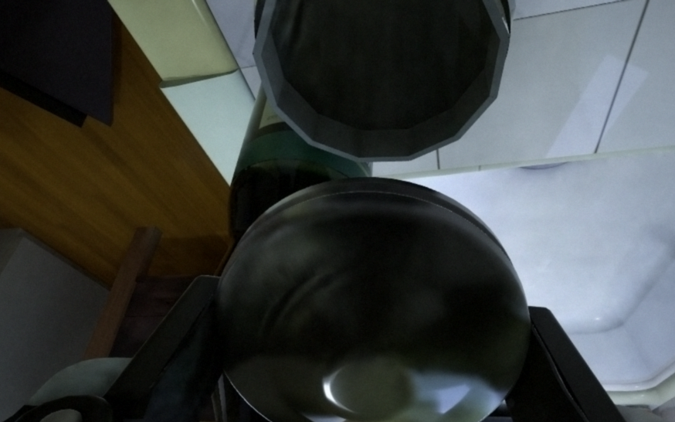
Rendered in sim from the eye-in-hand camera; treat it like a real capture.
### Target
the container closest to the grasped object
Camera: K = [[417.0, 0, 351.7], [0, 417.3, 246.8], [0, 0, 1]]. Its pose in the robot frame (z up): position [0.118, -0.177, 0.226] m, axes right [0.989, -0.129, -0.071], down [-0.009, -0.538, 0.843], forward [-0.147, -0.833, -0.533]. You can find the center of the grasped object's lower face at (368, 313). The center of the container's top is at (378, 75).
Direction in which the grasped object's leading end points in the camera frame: [0.05, -0.47, 0.88]
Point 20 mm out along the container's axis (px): (375, 131)
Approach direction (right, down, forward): [0.07, -0.84, 0.53]
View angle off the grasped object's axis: 37°
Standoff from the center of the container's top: 51.3 mm
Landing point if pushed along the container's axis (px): (377, 156)

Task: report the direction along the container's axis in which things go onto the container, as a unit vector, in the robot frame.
[0.00, 0.00, -1.00]

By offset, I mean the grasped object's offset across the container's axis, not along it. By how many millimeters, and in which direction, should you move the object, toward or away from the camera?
27.6 mm toward the camera

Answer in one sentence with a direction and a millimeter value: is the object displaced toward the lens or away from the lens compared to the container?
It is displaced 27.6 mm away from the lens.

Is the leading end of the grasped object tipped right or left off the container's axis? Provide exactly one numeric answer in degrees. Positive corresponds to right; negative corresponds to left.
-1

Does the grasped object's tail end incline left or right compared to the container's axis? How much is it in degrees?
Right, 1°

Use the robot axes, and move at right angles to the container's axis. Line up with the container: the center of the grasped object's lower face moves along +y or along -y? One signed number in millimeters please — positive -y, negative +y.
-27.5

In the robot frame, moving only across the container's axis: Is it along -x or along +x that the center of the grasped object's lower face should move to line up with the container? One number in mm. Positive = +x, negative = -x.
2.5

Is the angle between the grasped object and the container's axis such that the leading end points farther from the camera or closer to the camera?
Farther

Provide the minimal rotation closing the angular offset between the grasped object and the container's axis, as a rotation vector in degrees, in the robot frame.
[29, -4, 0]
